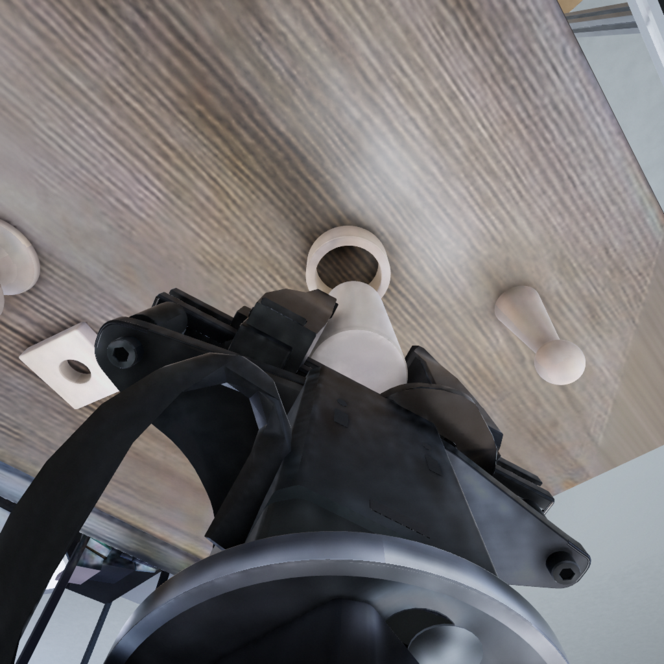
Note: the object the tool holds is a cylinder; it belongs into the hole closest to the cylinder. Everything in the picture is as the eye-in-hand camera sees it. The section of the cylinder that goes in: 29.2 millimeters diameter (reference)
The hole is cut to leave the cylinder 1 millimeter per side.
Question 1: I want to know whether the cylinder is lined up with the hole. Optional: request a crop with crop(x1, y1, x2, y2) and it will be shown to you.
crop(140, 180, 540, 580)
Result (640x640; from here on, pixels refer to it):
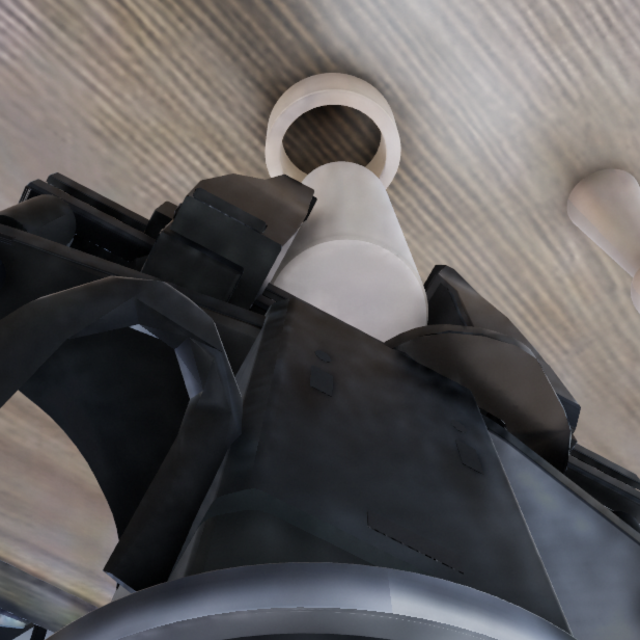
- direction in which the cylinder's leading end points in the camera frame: [0.04, -0.26, 0.97]
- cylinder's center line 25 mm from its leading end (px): [342, 228]
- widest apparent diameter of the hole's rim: 106 px
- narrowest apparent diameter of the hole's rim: 96 px
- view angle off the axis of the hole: 26 degrees
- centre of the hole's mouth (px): [332, 155]

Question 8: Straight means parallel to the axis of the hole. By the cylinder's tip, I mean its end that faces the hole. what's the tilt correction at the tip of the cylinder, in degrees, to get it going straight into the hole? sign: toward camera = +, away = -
+18°

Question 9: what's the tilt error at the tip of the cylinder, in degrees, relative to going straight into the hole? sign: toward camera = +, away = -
-18°

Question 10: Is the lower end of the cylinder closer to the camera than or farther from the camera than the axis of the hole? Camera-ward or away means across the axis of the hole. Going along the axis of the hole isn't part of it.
farther

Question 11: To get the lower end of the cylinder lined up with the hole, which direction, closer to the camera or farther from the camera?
closer
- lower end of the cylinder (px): [341, 209]
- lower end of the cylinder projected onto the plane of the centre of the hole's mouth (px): [340, 199]
